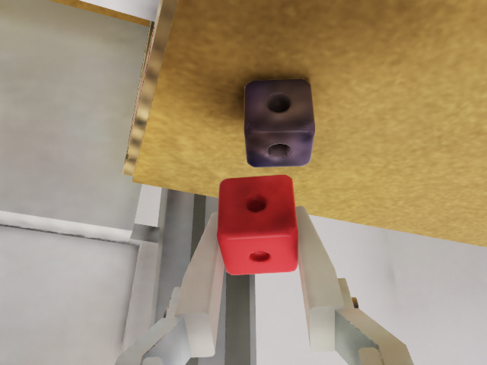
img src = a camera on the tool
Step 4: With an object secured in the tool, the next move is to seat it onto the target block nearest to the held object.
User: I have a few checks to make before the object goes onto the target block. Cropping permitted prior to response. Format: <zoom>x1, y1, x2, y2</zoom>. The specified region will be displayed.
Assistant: <zoom>160, 90, 380, 310</zoom>
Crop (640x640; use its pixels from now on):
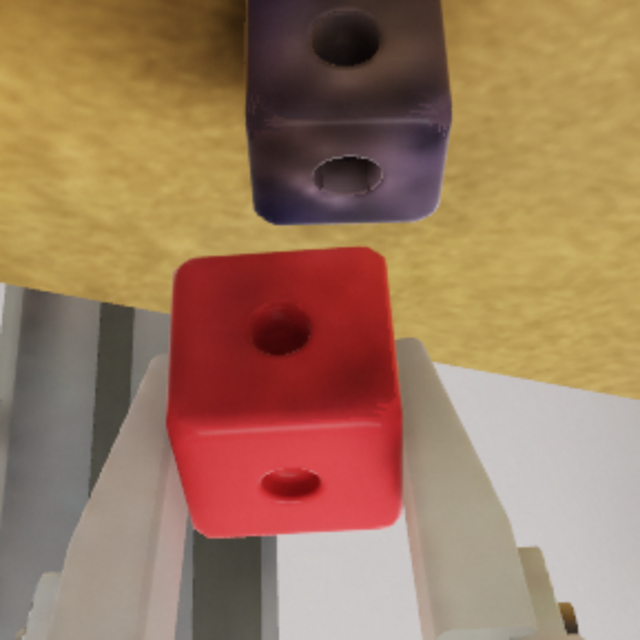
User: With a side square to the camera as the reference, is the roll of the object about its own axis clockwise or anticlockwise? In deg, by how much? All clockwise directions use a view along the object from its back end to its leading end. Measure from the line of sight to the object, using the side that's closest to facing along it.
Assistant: 3° anticlockwise
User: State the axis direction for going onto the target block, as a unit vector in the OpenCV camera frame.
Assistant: [0.00, -0.86, 0.50]
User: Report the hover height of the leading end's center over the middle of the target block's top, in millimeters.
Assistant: 25
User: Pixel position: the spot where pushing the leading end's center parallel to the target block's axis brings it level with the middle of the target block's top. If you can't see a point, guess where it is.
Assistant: [283, 185]
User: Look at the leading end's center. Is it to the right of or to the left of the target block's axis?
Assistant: left
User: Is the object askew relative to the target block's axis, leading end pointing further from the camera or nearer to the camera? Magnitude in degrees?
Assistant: 10° further
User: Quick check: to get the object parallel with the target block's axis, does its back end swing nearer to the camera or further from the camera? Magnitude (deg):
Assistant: 10° further
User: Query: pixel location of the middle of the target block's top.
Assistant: [348, 178]
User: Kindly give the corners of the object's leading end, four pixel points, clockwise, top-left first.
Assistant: [173, 252], [382, 238], [385, 362], [199, 374]
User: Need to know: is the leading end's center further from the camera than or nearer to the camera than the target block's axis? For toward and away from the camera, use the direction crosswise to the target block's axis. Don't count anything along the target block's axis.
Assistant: further
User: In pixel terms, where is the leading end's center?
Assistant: [285, 310]
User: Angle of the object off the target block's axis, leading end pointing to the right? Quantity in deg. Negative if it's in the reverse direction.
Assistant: -1
